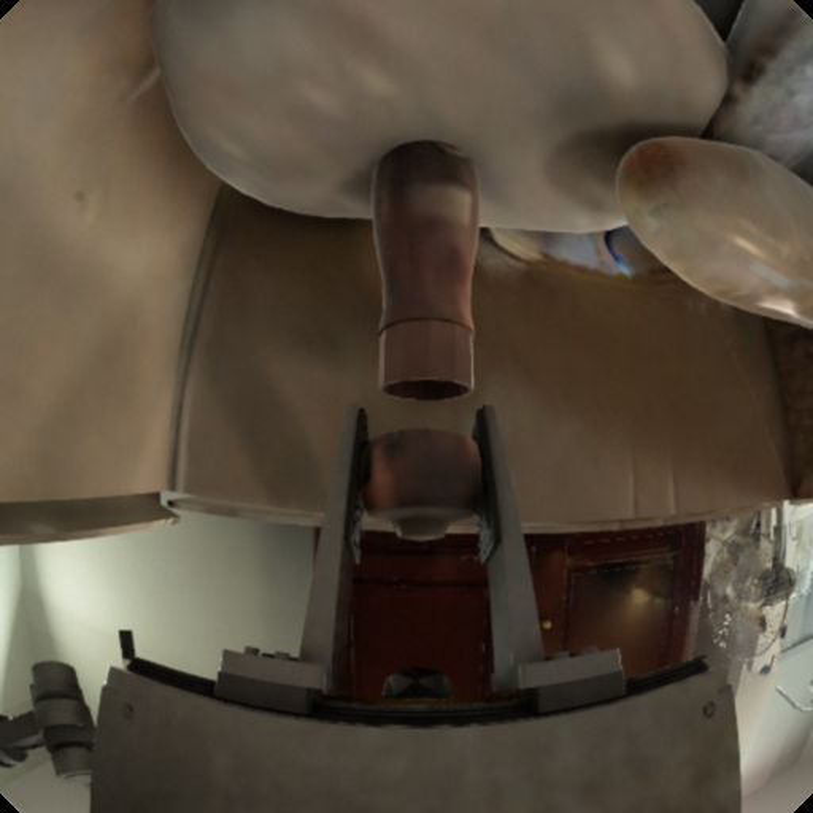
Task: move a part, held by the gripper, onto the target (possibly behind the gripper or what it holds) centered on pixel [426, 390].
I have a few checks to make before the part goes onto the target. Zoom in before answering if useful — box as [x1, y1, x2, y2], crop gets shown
[280, 290, 510, 520]
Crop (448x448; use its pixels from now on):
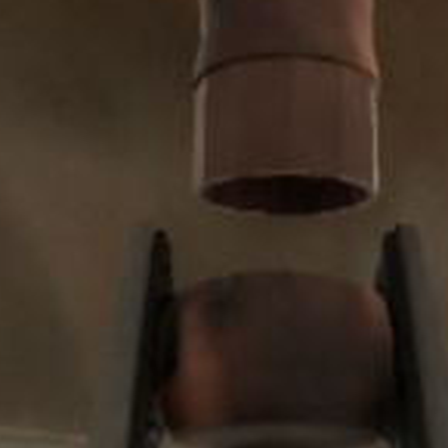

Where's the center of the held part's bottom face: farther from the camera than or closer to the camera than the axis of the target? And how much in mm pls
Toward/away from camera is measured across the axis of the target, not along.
Can't tell exactly from this view: probably between 4.0 mm closer and 7.0 mm farther. A closer look or another angle would help.
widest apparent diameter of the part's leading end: 217 px
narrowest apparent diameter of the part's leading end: 73 px
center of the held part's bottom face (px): [276, 311]
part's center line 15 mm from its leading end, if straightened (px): [275, 395]
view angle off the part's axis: 71 deg
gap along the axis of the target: 21.4 mm
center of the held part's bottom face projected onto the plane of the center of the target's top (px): [277, 193]
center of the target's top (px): [286, 196]

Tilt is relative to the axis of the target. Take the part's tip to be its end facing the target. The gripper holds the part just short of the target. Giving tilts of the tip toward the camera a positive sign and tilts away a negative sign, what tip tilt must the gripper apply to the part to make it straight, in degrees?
+14°

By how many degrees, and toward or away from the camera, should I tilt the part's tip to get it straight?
14 degrees, toward the camera.

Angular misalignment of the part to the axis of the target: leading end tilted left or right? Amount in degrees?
0 deg
